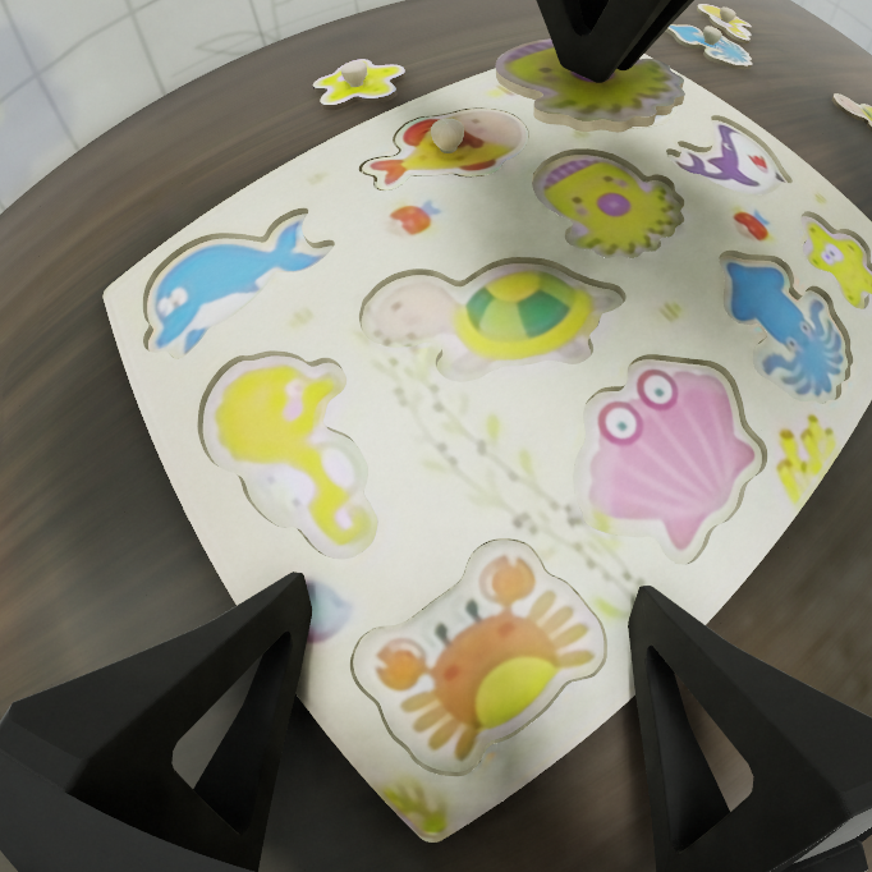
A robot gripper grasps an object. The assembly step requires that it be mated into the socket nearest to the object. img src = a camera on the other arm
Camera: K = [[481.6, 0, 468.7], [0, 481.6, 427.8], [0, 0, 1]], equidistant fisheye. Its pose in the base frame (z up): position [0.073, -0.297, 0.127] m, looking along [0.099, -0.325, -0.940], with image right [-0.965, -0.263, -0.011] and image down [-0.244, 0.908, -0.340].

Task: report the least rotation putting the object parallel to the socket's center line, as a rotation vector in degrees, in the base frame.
[-1, -4, 0]

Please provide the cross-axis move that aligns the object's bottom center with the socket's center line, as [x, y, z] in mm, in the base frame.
[-15.9, -1.3, 0.0]

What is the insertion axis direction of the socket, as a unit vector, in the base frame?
[0.00, 0.00, -1.00]

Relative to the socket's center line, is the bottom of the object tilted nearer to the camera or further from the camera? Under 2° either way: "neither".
neither

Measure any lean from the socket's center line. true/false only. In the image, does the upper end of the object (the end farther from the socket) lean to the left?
true

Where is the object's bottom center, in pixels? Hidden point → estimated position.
[591, 82]

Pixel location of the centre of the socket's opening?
[612, 198]

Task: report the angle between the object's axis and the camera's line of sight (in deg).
63.6°

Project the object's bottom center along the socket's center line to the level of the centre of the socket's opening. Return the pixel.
[570, 190]

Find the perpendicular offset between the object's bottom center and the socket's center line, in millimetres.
16.0 mm
